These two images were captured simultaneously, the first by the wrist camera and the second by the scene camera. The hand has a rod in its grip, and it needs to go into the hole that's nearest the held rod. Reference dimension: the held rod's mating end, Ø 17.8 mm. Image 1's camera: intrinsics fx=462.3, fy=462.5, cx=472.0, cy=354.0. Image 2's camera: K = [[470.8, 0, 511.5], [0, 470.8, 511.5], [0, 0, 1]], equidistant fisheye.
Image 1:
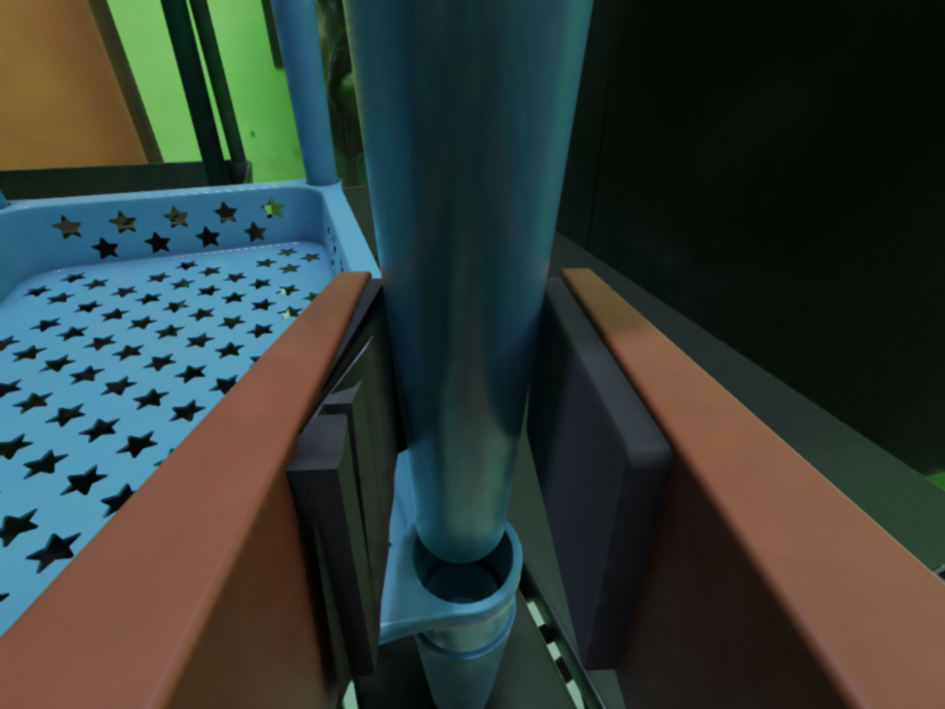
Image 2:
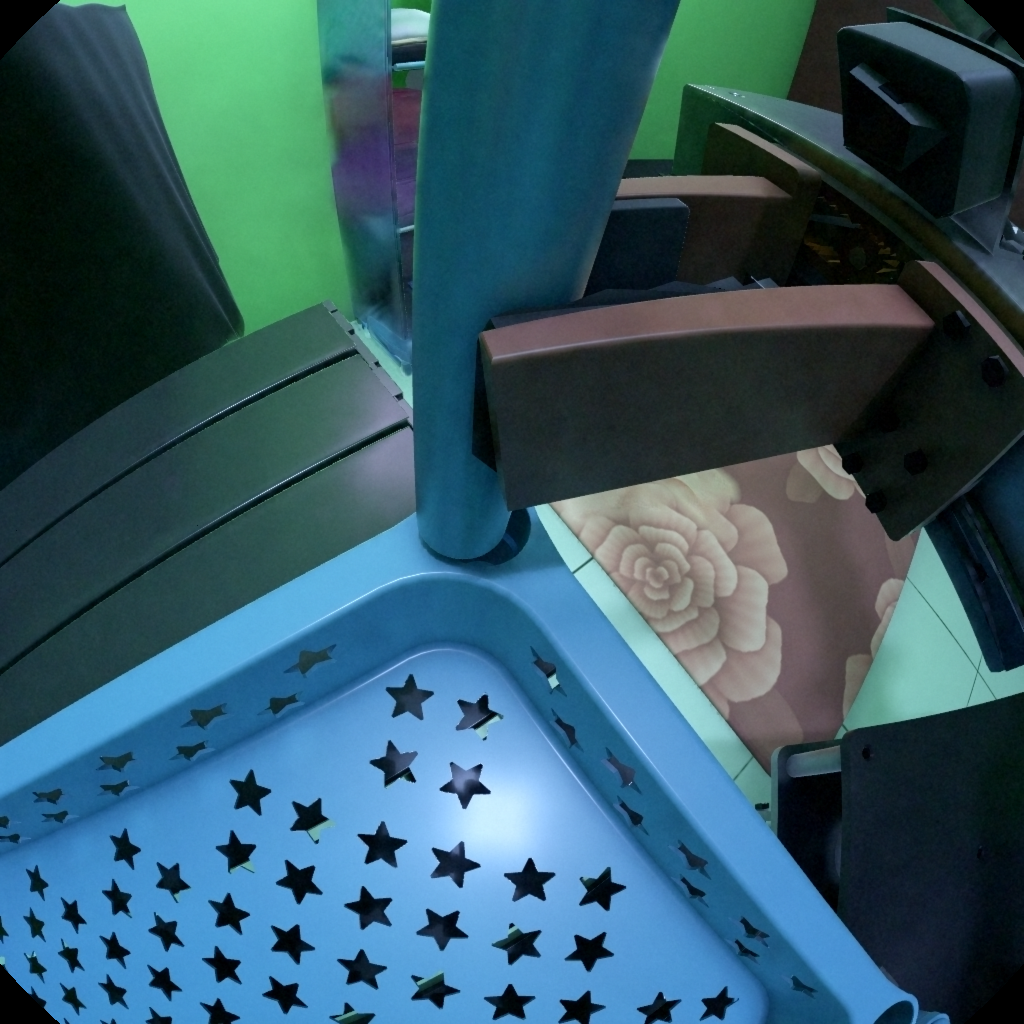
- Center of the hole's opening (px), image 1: [463, 551]
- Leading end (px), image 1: [460, 522]
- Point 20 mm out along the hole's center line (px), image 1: [464, 486]
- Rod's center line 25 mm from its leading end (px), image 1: [462, 443]
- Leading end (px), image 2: [461, 521]
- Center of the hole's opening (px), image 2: [483, 522]
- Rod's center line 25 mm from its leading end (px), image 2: [473, 437]
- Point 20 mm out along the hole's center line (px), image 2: [487, 462]
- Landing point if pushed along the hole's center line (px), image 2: [461, 528]
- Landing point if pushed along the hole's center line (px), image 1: [460, 530]

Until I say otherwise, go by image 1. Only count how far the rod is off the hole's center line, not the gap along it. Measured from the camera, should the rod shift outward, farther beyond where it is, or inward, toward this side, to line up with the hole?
Inward

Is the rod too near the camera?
No

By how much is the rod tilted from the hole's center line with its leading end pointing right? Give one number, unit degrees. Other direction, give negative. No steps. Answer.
0

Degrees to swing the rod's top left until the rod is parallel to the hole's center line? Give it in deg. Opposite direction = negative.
0

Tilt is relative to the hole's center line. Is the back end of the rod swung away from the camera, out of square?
No

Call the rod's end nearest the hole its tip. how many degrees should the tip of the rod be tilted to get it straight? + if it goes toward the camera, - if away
+4°
